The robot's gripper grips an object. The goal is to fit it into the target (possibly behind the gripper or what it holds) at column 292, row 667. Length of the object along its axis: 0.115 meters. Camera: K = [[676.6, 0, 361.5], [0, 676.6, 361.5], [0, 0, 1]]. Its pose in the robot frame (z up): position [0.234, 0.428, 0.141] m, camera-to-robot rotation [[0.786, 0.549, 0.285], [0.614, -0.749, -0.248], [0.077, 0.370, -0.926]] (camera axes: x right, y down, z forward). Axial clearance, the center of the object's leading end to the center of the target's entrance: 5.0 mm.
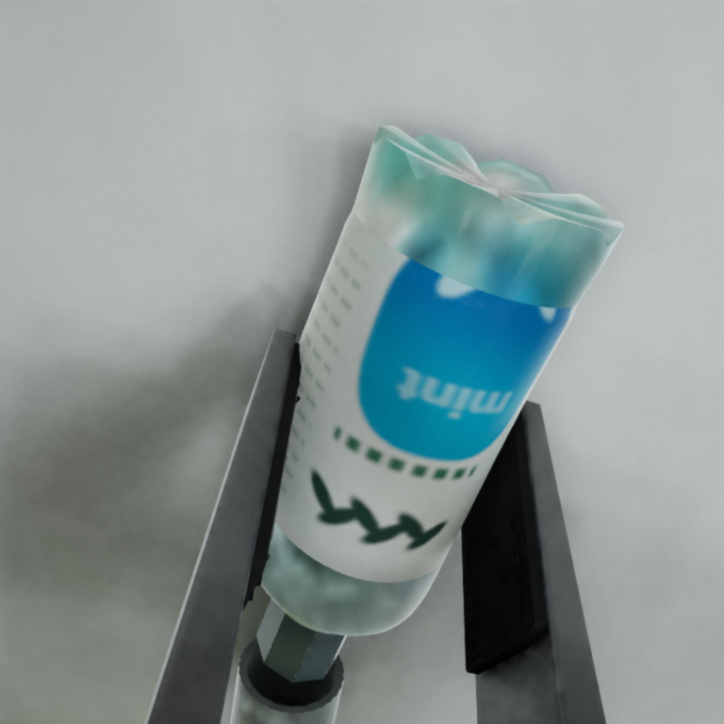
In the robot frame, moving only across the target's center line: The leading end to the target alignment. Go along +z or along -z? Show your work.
Move right ≈ -0.2 mm, along [0.88, 0.46, 0.12]
Move to the far side ≈ -1.9 mm, along [0.10, 0.07, -0.99]
z: -0.2 × 0.12 + -1.9 × -0.99 = 1.9 mm
=> +z
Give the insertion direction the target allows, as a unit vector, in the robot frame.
[0.47, -0.88, -0.01]
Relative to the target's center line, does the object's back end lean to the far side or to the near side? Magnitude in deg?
Near side, 5 degrees
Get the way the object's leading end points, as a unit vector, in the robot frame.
[0.33, -0.94, -0.12]
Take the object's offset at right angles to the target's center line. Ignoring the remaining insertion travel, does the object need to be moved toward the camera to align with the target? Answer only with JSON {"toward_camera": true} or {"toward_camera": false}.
{"toward_camera": true}
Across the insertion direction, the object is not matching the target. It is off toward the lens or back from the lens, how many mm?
Back from the lens, 1.9 mm.
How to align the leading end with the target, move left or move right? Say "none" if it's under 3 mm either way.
none
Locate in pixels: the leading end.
(297, 645)
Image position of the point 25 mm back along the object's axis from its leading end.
(329, 570)
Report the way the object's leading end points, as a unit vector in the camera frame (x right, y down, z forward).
[-0.33, 0.84, 0.44]
